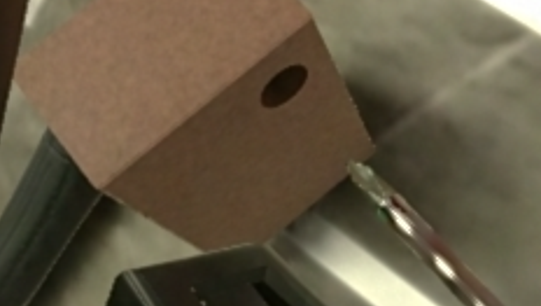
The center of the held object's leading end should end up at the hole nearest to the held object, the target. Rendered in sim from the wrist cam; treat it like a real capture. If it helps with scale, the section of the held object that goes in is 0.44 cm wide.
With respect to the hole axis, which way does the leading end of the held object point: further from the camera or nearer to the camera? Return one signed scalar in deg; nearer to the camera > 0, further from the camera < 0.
-2.1
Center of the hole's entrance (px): (284, 86)
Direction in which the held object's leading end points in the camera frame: [-0.66, -0.70, 0.27]
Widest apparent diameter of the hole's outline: 59 px
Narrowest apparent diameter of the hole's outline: 29 px
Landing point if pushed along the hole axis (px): (277, 80)

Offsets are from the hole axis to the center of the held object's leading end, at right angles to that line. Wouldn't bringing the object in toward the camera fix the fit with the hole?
No

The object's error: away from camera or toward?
Toward the camera.

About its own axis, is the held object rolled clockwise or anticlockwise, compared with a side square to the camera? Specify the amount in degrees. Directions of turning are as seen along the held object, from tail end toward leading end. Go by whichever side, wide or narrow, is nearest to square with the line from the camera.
Unclear from this view: somewhere between 11.0 deg clockwise and 29.0 deg anticlockwise. A closer look or another angle would help.

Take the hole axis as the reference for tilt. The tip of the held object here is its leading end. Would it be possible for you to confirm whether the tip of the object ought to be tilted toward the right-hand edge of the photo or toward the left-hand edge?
It ought to be tilted toward the right-hand edge.

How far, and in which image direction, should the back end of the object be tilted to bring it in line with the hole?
2.2° to the left
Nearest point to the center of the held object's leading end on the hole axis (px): (354, 166)
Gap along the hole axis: 19.0 mm
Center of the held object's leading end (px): (348, 162)
